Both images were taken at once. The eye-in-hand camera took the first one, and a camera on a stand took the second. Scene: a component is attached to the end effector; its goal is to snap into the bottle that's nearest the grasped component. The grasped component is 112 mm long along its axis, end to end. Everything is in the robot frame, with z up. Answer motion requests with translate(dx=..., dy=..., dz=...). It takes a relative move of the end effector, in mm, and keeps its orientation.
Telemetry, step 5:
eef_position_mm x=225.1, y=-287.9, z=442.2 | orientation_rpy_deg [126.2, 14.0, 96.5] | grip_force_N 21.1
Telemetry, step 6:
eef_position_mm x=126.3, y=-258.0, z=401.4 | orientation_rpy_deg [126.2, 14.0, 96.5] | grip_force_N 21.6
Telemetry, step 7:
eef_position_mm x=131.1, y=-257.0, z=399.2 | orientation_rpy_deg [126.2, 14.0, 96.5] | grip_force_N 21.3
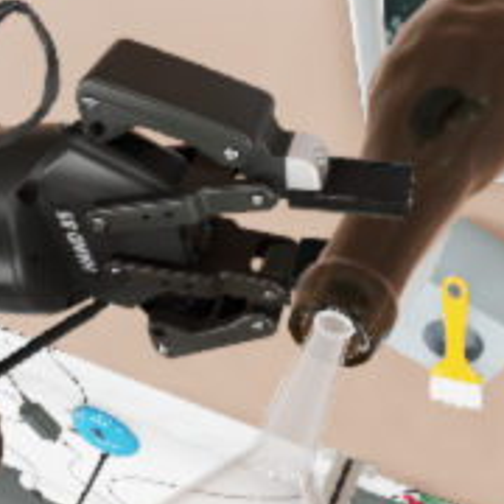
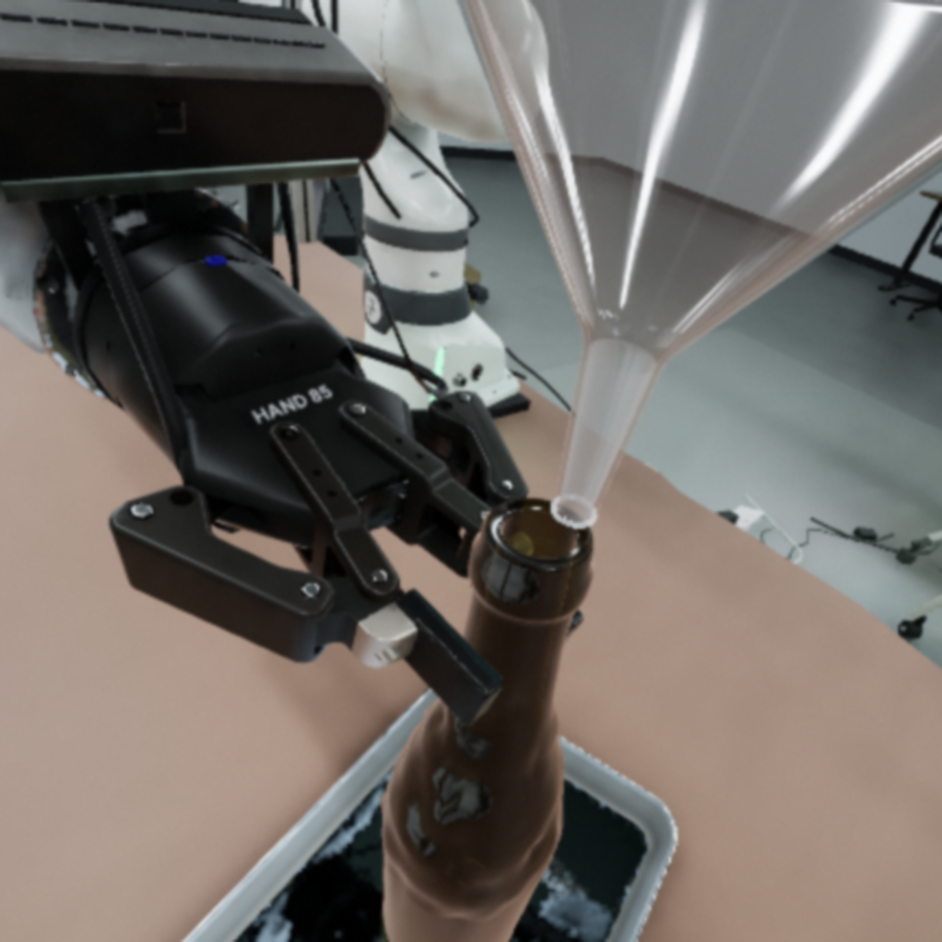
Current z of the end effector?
399.2 mm
